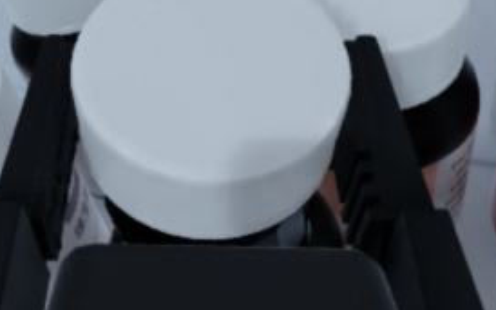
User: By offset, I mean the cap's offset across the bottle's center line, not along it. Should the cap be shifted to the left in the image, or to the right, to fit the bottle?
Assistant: It should be shifted to the left.
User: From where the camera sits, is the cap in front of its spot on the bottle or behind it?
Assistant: in front
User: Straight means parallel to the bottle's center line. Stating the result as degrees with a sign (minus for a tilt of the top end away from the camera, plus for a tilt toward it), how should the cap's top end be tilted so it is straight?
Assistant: -12.2°
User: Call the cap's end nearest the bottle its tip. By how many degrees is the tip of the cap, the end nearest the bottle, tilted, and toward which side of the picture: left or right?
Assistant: 9.0° to the left
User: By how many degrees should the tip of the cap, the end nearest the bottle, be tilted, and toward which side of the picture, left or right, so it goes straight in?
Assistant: 9.0° to the right
